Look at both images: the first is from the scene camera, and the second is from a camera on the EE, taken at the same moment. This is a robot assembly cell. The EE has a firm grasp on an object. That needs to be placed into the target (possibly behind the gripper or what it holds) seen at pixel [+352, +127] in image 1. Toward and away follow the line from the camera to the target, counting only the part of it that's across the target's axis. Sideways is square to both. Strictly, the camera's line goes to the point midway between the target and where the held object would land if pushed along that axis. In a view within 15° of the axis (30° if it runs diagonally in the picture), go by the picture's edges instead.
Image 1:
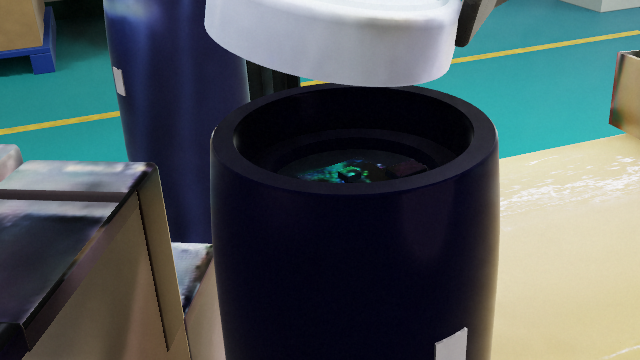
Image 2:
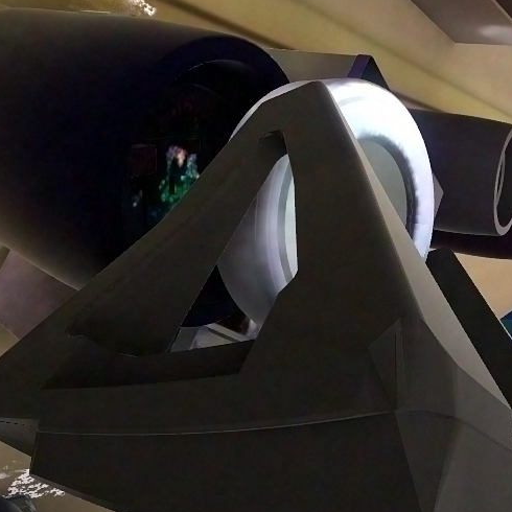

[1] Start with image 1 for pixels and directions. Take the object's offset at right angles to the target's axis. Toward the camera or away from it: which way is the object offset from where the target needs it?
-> Toward
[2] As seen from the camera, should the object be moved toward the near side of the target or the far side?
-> far
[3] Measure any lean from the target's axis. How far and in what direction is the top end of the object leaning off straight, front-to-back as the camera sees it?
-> 2° toward the camera
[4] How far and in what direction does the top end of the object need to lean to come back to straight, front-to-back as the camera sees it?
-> 2° away from the camera
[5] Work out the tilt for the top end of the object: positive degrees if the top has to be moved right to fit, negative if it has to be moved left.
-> -12°
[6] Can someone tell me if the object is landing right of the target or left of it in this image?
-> It's landing left of it.
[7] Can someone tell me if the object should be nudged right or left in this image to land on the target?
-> It should be nudged right.
